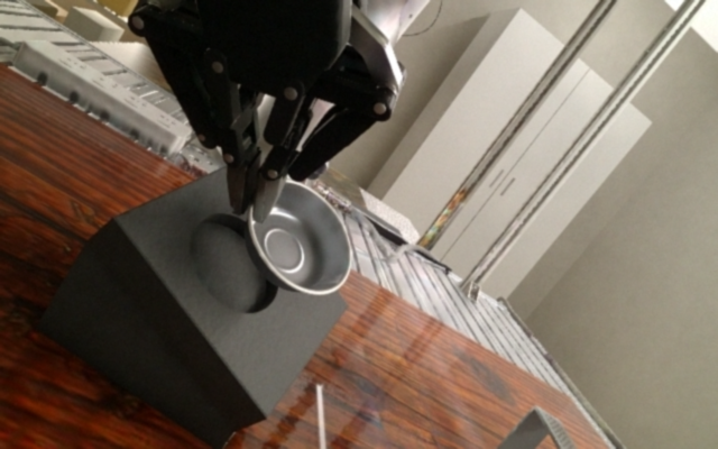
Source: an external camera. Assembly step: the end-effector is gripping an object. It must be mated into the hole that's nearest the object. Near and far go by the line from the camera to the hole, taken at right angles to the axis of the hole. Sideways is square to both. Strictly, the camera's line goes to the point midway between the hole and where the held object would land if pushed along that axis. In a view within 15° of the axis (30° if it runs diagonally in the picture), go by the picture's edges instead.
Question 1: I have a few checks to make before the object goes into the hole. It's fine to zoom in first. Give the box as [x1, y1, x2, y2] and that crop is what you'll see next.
[110, 150, 320, 360]
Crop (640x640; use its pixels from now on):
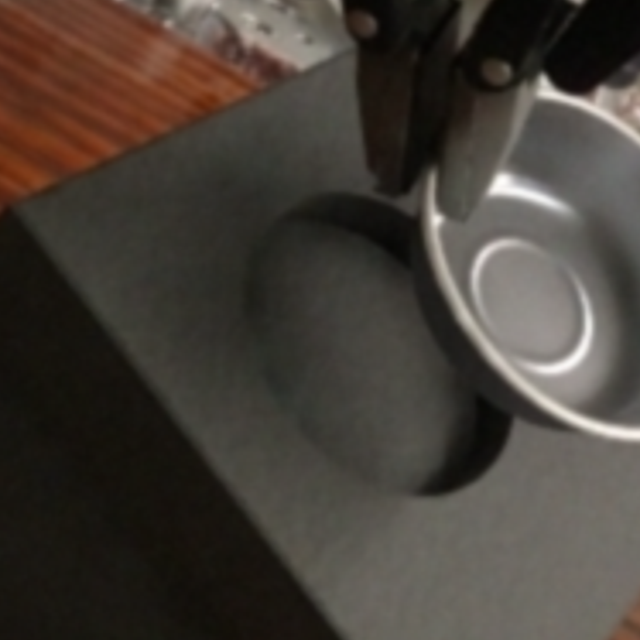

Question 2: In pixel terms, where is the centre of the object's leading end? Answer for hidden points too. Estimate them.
[526, 301]

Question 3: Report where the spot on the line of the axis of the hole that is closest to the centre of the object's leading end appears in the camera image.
[479, 279]

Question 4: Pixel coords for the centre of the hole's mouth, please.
[389, 339]

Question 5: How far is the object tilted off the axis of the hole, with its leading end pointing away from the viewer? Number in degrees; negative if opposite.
6

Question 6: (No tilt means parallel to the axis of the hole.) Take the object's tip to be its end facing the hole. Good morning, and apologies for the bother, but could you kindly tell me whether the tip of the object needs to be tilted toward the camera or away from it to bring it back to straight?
Toward

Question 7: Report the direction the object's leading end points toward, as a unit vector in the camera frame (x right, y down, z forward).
[-0.68, 0.45, 0.58]

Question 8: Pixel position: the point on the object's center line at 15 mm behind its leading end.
[571, 269]

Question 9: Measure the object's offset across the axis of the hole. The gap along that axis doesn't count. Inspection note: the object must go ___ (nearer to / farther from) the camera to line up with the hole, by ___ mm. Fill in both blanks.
Nearer to, 8.7 mm

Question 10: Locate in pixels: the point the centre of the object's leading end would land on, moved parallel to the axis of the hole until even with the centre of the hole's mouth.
[437, 358]

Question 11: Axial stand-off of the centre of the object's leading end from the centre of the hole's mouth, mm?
27.9 mm

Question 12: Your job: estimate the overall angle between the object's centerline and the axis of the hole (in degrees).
7°
